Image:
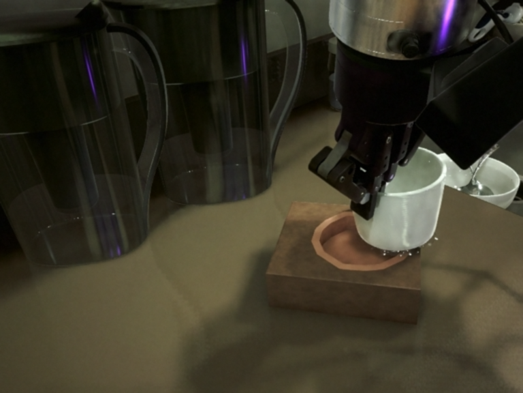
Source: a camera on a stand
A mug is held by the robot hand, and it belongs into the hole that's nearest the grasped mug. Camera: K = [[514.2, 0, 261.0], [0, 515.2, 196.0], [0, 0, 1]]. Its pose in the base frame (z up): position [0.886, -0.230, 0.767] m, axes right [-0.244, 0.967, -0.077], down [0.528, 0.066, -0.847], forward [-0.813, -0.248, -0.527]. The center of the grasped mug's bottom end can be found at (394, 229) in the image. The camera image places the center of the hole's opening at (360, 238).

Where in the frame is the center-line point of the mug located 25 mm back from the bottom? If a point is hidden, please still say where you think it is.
(394, 209)
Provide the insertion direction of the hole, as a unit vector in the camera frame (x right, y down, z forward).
[0.08, 0.85, 0.53]
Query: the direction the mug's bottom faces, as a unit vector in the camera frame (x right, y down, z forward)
[0.15, 0.83, 0.53]
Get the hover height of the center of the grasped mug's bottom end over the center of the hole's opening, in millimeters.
6.0
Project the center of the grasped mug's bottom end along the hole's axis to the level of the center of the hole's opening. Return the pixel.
(394, 234)
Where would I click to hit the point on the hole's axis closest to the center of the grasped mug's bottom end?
(360, 233)
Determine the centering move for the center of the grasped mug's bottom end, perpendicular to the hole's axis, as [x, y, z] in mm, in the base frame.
[11.3, -32.3, 0.0]
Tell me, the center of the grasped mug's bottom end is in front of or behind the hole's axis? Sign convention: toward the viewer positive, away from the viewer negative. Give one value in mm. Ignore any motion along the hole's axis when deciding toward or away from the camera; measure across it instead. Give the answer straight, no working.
-10.3
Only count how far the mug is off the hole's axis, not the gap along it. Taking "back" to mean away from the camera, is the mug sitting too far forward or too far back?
too far back
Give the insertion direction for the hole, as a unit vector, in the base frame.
[0.00, 0.00, -1.00]
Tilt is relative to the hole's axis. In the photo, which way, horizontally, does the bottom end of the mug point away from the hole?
Right
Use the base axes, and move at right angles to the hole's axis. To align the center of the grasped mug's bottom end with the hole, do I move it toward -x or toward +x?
+x
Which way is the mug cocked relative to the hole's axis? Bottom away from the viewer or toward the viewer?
Away
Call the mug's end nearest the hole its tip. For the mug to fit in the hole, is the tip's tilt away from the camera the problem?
Yes
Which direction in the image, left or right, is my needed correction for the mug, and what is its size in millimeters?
Left, 32.6 mm
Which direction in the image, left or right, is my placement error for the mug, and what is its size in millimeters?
Right, 32.6 mm
